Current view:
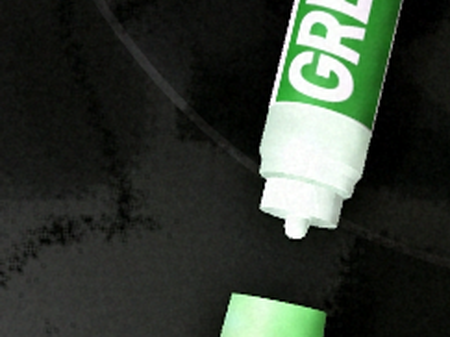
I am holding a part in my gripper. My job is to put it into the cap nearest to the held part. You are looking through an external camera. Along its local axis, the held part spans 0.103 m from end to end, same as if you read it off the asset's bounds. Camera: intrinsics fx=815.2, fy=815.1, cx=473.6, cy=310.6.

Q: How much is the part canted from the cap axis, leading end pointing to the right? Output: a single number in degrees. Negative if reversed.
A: -1
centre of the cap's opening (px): [280, 303]
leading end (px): [293, 238]
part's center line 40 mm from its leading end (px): [345, 18]
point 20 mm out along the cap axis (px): [304, 188]
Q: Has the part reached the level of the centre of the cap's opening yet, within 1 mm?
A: no
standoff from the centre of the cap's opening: 11 mm
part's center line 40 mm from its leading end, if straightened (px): [341, 17]
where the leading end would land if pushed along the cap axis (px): [279, 303]
